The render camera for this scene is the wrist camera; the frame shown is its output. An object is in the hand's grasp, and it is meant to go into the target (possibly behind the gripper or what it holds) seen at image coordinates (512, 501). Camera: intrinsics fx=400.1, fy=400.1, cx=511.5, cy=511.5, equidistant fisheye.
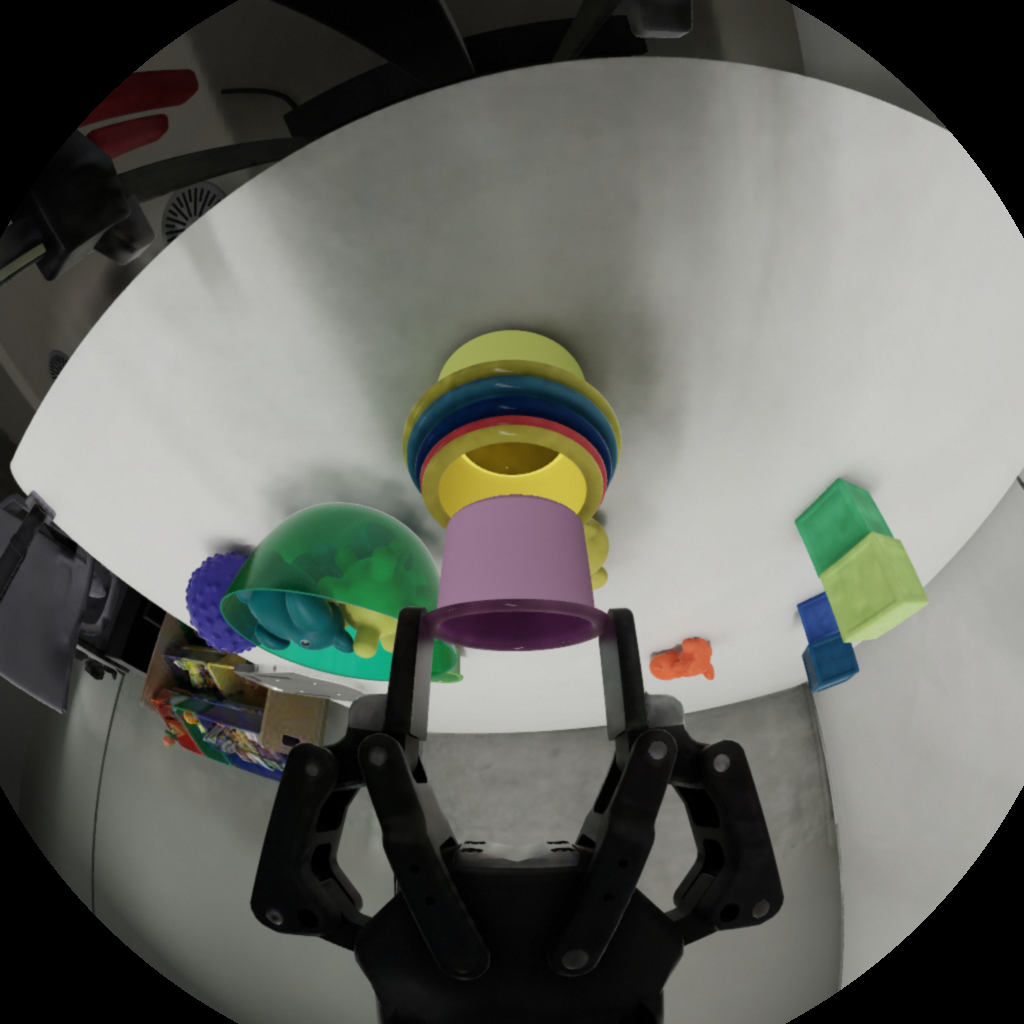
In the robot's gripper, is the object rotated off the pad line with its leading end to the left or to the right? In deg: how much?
0°

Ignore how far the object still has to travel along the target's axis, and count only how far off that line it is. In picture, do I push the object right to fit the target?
No

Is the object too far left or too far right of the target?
right

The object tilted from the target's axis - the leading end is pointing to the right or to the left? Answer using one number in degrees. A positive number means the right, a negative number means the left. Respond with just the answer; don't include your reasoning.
0

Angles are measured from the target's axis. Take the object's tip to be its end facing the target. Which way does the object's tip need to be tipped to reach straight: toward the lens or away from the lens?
Away from the lens, by 8°.

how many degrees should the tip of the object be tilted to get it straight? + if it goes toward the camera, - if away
-8°

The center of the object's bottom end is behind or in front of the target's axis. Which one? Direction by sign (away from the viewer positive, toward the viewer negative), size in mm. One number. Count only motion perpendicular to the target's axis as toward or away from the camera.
+4.3

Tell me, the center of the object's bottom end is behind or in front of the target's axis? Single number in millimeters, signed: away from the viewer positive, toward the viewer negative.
+4.3

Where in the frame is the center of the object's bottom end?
(515, 527)

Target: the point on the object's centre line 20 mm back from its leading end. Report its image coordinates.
(515, 580)

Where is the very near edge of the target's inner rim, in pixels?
(511, 442)

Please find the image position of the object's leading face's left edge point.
(450, 527)

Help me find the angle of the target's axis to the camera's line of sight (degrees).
49

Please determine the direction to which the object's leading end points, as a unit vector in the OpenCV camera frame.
[0.00, -0.86, 0.51]

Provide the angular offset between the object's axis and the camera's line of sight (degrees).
61

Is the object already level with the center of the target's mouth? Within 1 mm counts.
No

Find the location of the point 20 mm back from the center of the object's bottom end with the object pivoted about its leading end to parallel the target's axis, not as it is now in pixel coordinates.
(515, 576)

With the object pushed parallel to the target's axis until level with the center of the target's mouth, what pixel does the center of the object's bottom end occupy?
(514, 508)
